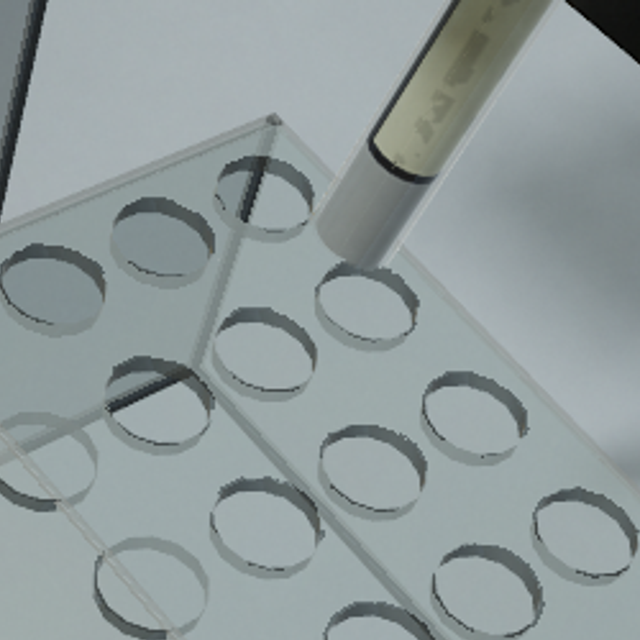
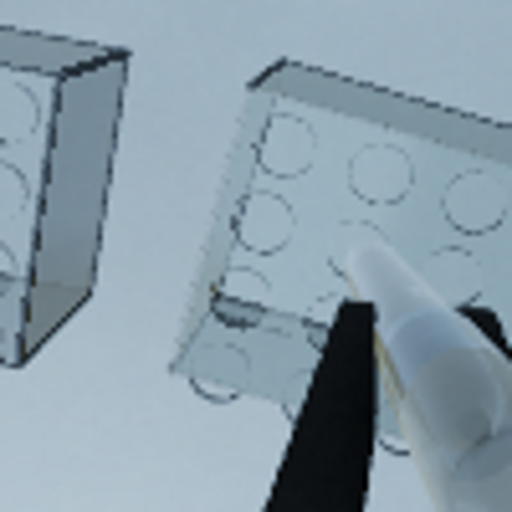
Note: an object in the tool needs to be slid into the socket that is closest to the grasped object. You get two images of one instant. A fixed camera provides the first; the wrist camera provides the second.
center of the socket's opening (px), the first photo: (265, 349)
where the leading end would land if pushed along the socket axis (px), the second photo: (378, 239)
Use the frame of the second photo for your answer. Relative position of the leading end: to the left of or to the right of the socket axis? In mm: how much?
right, 3 mm
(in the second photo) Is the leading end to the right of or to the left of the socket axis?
right
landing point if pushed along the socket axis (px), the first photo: (308, 357)
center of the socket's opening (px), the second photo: (357, 251)
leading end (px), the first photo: (351, 237)
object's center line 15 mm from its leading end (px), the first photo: (418, 132)
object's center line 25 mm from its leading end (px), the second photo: (382, 284)
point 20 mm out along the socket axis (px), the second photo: (347, 283)
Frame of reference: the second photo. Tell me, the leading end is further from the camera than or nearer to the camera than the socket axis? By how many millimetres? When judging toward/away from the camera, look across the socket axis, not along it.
nearer, 4 mm
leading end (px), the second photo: (371, 267)
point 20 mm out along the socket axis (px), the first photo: (308, 221)
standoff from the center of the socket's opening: 19 mm
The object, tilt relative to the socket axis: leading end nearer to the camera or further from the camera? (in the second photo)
further
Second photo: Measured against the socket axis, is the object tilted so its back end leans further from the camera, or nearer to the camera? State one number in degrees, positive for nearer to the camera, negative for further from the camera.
12
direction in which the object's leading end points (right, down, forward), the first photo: [-0.43, 0.60, 0.67]
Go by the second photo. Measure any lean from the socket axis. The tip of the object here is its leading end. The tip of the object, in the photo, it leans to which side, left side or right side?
left
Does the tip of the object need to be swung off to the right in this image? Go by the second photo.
Yes.
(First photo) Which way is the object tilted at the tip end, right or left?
Left
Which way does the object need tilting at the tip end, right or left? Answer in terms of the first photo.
Right
